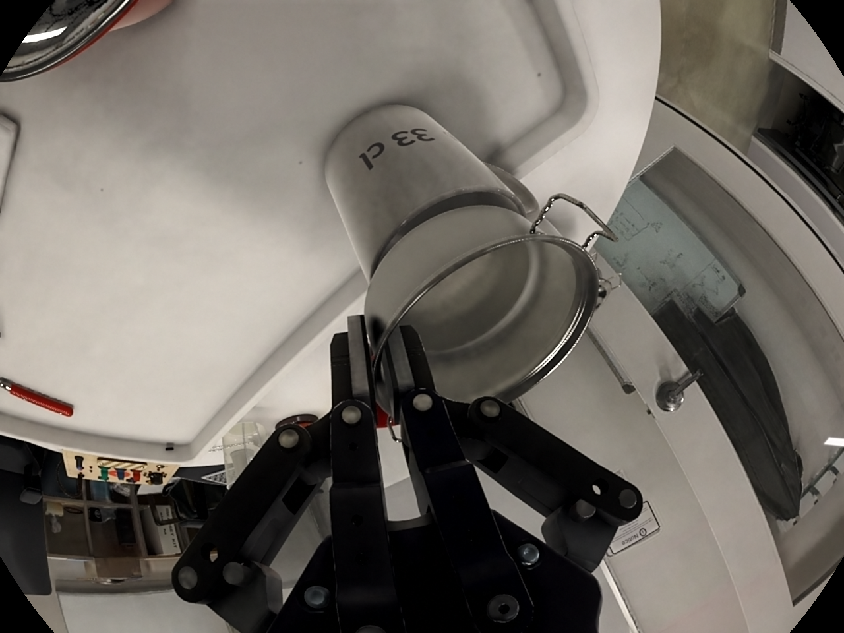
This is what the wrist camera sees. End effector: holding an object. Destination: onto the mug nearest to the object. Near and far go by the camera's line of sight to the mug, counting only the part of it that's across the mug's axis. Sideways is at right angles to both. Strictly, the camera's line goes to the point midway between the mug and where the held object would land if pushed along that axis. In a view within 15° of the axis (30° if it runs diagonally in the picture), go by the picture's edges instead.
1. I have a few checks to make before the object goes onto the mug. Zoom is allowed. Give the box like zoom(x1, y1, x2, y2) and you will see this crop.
zoom(310, 160, 580, 430)
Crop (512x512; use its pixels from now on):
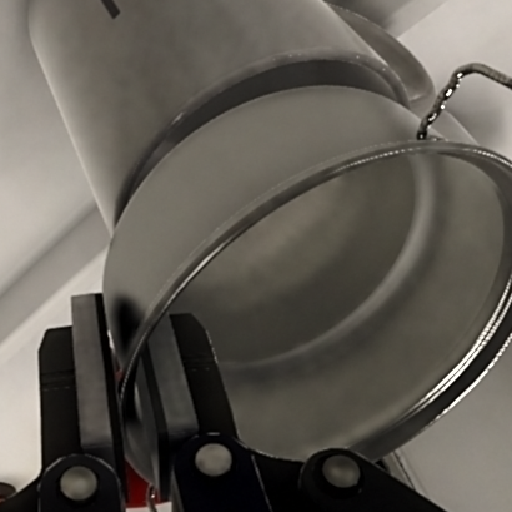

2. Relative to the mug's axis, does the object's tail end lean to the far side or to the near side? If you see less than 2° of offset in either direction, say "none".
near side

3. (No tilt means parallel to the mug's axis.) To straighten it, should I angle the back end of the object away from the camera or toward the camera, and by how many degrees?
Away from the camera, 12 degrees

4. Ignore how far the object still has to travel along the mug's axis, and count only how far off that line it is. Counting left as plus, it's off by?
6.3 mm

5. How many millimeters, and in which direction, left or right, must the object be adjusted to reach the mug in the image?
6.3 mm, right

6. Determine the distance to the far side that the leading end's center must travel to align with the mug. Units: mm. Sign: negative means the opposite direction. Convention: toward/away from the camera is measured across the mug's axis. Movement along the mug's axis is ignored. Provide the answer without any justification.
-5.4

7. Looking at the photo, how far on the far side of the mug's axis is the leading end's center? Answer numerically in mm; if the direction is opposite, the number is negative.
5.4
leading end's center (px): (280, 249)
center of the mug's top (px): (274, 191)
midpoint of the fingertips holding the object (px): (114, 326)
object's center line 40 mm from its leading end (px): (363, 369)
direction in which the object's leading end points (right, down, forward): [-0.35, -0.65, 0.68]
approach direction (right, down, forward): [-0.39, -0.77, 0.51]
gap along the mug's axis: 11.5 mm
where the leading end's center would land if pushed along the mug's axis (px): (259, 216)
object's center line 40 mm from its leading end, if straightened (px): (362, 388)
